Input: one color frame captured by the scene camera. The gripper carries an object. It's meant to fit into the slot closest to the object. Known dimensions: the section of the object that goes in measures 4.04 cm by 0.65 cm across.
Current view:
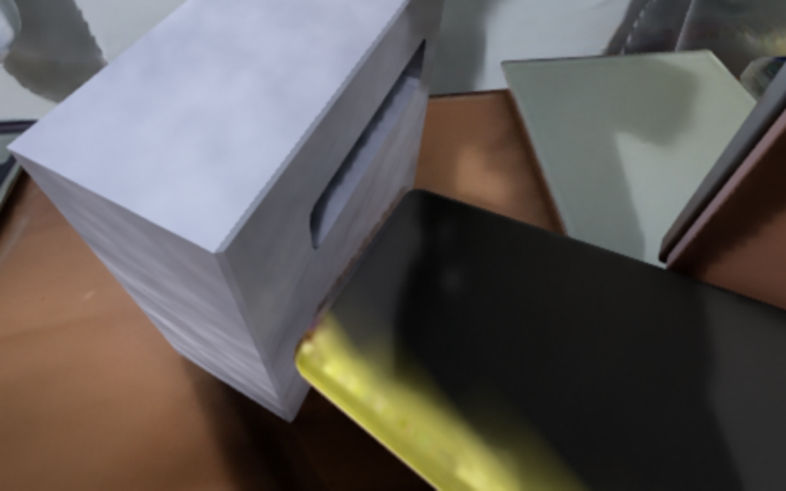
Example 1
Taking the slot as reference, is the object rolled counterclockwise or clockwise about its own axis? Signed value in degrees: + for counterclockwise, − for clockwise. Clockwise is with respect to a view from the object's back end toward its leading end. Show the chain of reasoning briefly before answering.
Across its leading end, its midline runs from (288, 361) to (407, 193)
Matched to the slot, that would run from (289, 361) to (407, 192)
So it's rolled about 0°
=> 0

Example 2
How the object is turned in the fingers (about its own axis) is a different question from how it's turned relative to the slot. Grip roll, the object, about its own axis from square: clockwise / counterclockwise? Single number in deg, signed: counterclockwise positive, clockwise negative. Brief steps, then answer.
Across its leading end, its midline runs from (288, 361) to (407, 193)
Square in the fingers, that would run from (289, 361) to (407, 193)
So it's rolled about 0°
=> 0

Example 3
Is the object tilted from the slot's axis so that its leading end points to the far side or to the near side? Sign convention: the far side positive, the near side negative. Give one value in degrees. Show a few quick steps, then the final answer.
If it were straight, the object would be seen about 79° from end-on
It's seen about 71° from end-on
Its back end leans 79 - 71 = 8° to the near side, so its leading end points to the far side
=> +8

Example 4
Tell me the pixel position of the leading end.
(354, 267)

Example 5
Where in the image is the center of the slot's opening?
(375, 134)

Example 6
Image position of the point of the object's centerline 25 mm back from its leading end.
(504, 347)

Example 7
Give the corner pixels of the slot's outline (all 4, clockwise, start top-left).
(427, 32), (420, 81), (313, 256), (308, 214)

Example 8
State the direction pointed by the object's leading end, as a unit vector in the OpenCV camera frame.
[-0.80, -0.34, 0.50]

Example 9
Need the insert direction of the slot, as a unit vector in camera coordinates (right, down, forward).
[-0.87, -0.34, 0.36]

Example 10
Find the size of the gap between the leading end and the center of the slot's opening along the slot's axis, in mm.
5.2

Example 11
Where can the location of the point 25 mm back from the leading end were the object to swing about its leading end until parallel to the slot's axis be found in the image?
(506, 338)

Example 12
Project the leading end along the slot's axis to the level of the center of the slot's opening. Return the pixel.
(327, 255)
